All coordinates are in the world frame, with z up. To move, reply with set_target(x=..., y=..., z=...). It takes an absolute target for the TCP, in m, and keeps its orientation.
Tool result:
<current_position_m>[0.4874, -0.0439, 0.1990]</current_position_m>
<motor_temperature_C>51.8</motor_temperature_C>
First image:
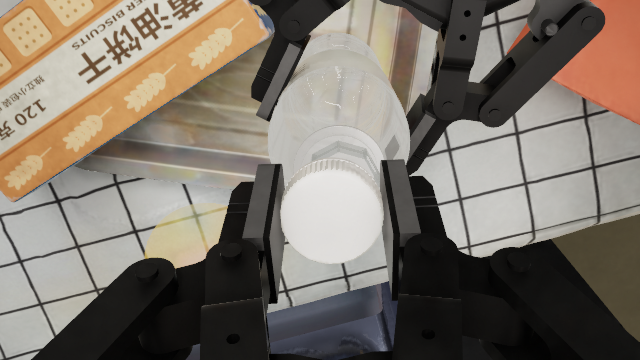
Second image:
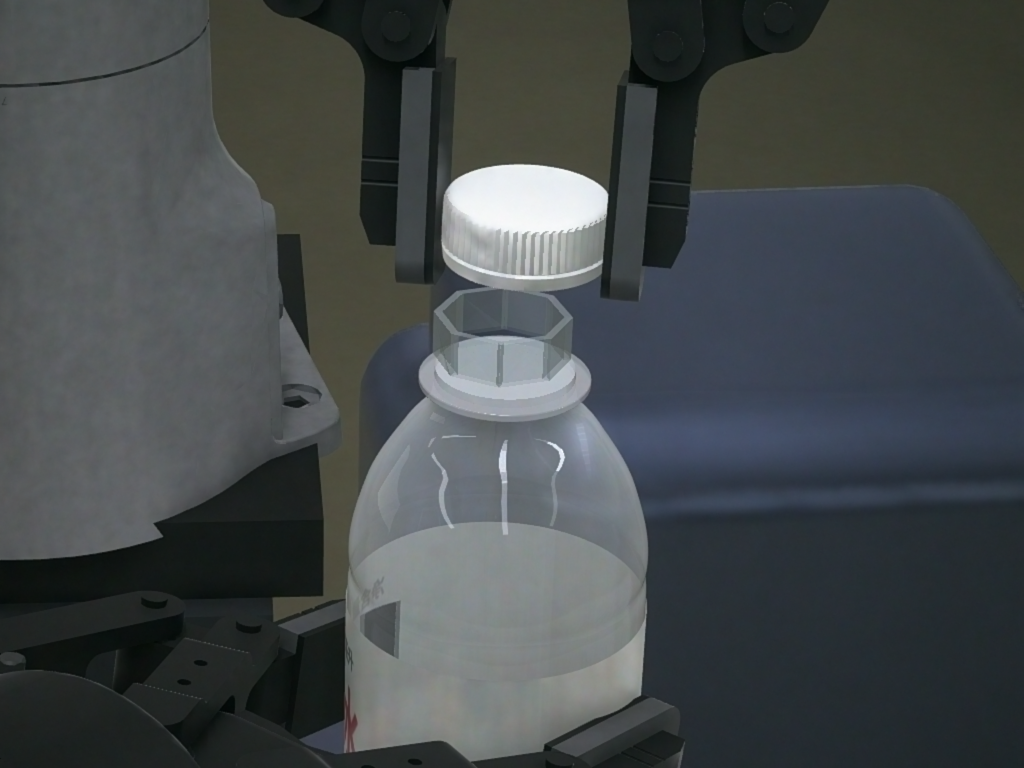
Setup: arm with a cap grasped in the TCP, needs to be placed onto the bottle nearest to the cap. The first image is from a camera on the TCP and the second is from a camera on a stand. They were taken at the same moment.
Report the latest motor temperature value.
51.8 C
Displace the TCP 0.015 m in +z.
set_target(x=0.4874, y=-0.0439, z=0.2140)
